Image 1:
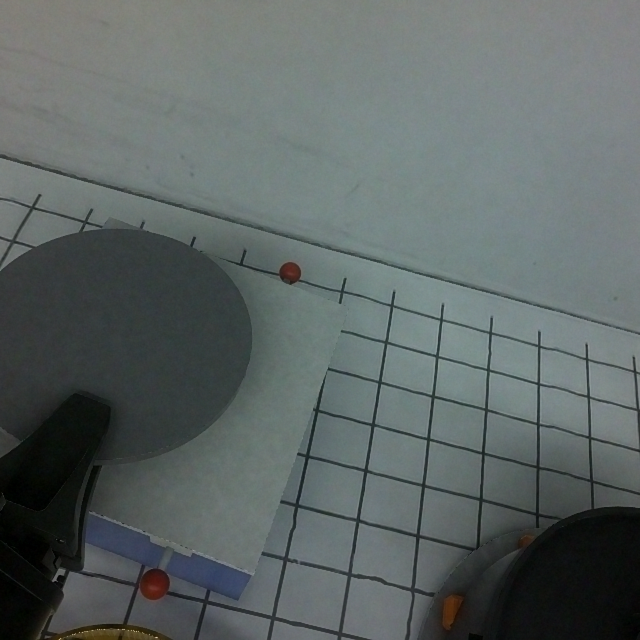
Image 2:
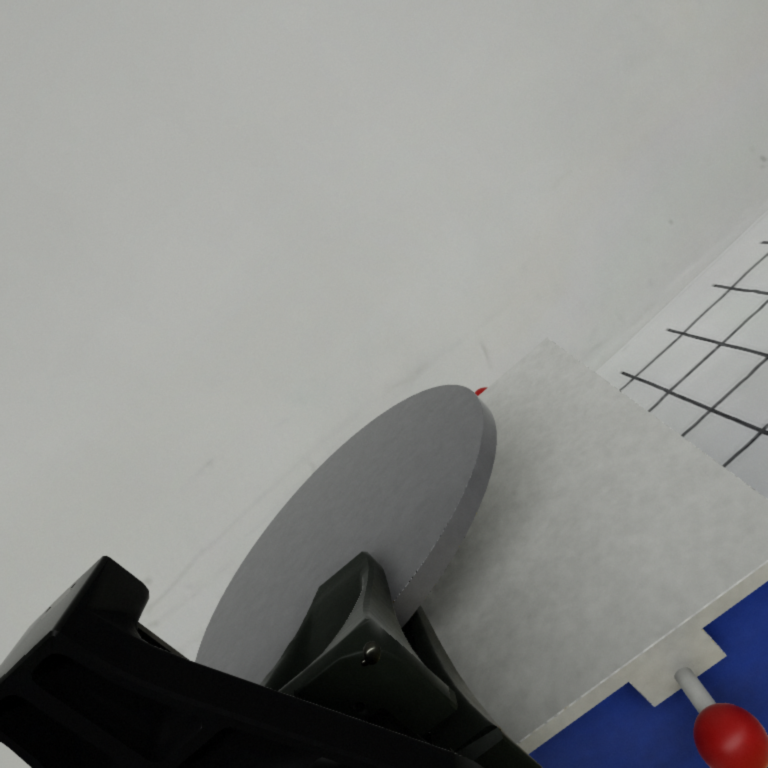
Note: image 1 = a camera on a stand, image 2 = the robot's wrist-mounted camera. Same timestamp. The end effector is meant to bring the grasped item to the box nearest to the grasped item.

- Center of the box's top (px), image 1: (172, 372)
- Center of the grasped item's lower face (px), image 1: (115, 337)
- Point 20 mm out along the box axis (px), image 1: (172, 357)
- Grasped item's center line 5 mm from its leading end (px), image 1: (114, 332)
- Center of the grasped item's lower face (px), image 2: (344, 539)
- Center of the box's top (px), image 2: (459, 537)
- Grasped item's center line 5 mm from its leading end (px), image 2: (335, 531)
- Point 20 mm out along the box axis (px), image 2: (428, 507)
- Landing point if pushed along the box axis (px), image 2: (409, 596)
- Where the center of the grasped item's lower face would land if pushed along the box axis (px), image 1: (119, 368)
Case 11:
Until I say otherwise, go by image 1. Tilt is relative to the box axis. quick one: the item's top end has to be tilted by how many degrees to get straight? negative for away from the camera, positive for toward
+4°
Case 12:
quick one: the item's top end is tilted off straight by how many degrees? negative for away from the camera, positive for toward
-4°
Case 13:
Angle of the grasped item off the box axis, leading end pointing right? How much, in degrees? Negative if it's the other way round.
0
